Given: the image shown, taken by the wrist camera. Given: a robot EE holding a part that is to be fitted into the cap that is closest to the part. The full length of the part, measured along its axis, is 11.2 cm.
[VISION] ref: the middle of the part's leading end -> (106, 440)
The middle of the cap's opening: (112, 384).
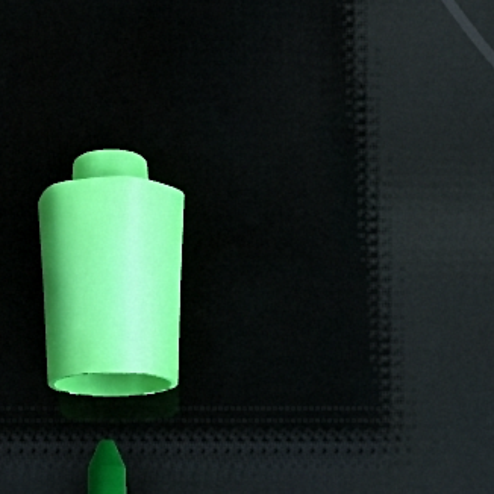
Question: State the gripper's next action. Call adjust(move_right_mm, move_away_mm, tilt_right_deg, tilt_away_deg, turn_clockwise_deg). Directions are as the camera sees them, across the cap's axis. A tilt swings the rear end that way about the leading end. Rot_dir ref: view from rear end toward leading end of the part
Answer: adjust(0.8, 1.9, 0, 1, 0)
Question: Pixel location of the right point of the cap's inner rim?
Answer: (172, 384)
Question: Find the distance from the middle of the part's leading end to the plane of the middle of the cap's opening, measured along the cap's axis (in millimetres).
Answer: 7 mm
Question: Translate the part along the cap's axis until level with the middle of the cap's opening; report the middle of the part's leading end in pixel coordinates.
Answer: (106, 381)
